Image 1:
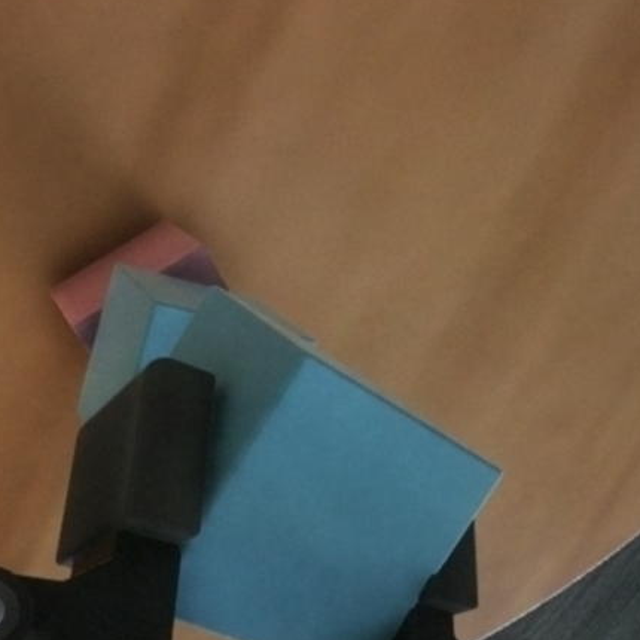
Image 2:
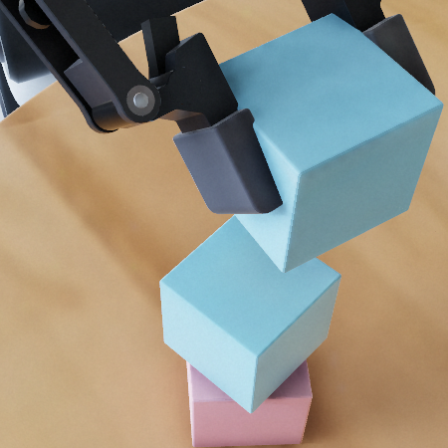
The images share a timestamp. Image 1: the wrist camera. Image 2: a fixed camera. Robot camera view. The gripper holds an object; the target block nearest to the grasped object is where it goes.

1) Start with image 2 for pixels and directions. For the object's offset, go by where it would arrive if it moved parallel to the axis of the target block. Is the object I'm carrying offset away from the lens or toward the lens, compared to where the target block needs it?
It's offset away from the lens.
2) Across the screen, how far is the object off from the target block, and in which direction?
8.9 mm to the right
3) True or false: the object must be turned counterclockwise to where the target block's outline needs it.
True
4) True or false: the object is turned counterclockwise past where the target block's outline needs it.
False
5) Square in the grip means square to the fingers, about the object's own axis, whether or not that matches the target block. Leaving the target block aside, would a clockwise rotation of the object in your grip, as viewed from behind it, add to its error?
Yes
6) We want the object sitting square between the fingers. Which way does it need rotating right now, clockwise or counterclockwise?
It needs rotating counterclockwise, by 8.0°.
